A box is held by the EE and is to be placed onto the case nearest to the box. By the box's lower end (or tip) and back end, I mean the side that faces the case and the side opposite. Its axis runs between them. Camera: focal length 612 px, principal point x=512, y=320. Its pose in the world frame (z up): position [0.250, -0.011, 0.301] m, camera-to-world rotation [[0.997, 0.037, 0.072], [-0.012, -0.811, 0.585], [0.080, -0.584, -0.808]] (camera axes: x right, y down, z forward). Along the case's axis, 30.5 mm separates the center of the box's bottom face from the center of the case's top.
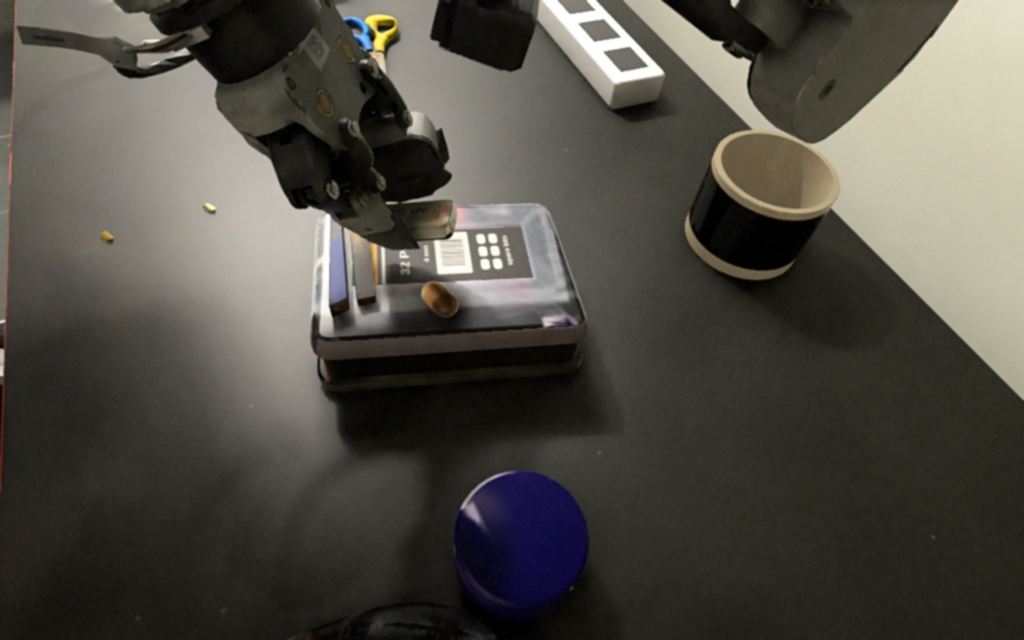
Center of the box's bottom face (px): x=412, y=229
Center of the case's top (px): x=446, y=263
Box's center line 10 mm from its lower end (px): x=407, y=216
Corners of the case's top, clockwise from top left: x=321, y=209, x=554, y=201, x=584, y=322, x=313, y=340
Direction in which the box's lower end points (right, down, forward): [0.17, 0.64, 0.75]
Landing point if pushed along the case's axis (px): x=414, y=262

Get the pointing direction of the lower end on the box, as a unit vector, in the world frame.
[0.25, -0.08, -0.97]

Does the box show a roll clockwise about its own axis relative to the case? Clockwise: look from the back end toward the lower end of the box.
Yes

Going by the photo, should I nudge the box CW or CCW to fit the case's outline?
Nudge it 13° CCW.

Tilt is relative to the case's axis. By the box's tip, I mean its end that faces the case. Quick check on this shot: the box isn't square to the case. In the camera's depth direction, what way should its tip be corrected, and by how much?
Away from the camera, 6°

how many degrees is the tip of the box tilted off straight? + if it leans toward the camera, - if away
+6°

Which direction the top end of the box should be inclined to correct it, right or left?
It should be inclined to the right.

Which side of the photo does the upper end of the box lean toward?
The left.

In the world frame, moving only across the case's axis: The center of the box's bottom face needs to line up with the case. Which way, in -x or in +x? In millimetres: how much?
+x, 20.3 mm

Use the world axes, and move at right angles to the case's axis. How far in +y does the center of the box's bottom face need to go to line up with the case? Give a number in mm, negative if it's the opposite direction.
0.7

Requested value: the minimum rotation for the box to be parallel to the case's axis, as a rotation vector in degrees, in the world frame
[5, 14, 0]
